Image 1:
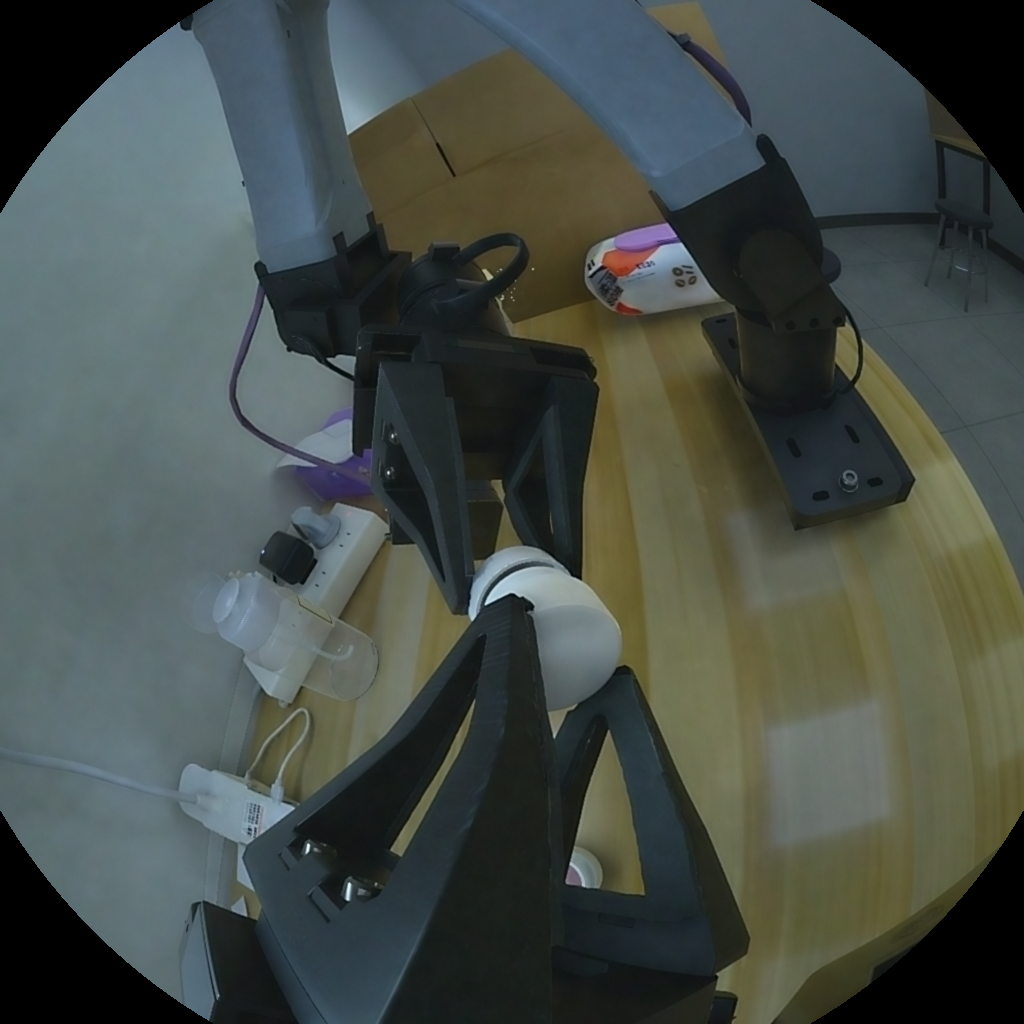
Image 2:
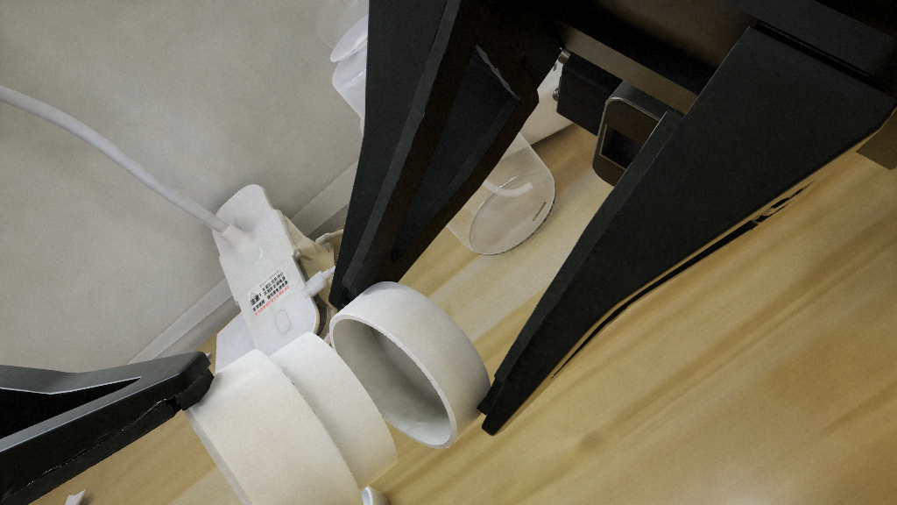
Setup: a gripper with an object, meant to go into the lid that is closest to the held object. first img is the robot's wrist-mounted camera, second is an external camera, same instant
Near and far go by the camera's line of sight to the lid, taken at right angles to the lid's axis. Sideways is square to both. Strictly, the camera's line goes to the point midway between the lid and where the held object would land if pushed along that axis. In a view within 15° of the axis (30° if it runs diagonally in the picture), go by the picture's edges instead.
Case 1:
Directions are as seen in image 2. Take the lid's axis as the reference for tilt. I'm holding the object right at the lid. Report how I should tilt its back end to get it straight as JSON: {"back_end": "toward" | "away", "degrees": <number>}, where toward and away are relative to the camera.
{"back_end": "toward", "degrees": 6.0}

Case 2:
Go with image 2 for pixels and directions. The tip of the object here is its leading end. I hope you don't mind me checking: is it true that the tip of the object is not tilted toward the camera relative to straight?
No

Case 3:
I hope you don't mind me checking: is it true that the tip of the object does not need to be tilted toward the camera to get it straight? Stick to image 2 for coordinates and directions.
Yes

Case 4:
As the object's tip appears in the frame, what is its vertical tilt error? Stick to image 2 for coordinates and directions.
Tip tilted down

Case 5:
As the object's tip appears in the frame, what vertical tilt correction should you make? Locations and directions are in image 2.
Tip tilted up

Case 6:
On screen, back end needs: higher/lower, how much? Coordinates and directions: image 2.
Lower, 7.2°

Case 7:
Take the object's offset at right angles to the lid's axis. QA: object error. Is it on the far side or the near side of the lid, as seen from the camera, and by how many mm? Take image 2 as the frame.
Near side, 2.6 mm

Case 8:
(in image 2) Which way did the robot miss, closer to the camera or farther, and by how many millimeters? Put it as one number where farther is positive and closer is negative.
-2.6 mm

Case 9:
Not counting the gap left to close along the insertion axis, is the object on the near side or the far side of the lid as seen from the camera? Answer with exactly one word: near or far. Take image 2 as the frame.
near

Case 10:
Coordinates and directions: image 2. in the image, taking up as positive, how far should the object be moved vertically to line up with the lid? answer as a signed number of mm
-3.1 mm

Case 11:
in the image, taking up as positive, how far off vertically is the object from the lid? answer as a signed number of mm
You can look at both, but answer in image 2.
+3.1 mm
